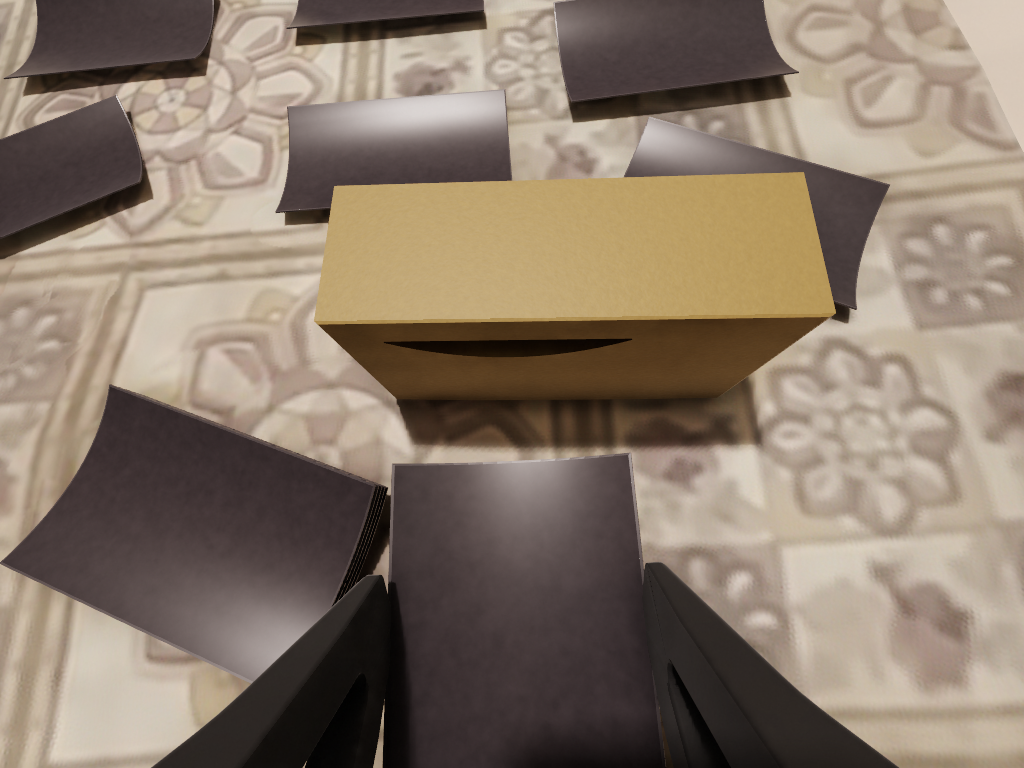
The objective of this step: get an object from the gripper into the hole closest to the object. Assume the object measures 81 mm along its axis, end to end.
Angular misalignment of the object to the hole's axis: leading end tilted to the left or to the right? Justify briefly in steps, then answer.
Leading end at x=511, y=459
50 mm back along its center line: x=522, y=741
If it were straight, that would be at x=509, y=745
The difference has a component of 13.3 px to the right
At about 5.65 px/mm, that's 13.3 / 5.65 = 2.4 mm
Its rear end leans asin(2.4 / 50) = 3° that way, so its leading end points to the left
=> left
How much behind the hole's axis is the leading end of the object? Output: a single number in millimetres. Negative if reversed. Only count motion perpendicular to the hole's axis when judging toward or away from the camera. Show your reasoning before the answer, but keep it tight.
Leading end at x=511, y=459, hole at x=507, y=349
Gap along the axis ≈ 24.1 mm
Pushed straight in, it lands at x=511, y=351
Its miss has a component of 2.6 px away from the viewer
Scale that way ≈ 1.67 px/mm
Offset = 2.6 / 1.67 = 1.6 mm
=> 1.6
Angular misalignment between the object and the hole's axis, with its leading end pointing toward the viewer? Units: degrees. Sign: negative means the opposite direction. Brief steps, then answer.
Leading end at x=511, y=459
50 mm back along its center line: x=522, y=741
If it were straight, that would be at x=509, y=745
The difference has a component of 3.7 px away from the viewer
At about 2.53 px/mm, that's 3.7 / 2.53 = 1.5 mm
Its rear end leans asin(1.5 / 50) = 2° that way, so its leading end points toward the viewer
=> 2
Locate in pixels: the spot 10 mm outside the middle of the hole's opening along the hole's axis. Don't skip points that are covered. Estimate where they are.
x=507, y=392
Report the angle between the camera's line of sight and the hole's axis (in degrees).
68°
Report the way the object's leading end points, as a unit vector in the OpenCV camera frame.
[-0.04, -0.96, 0.27]
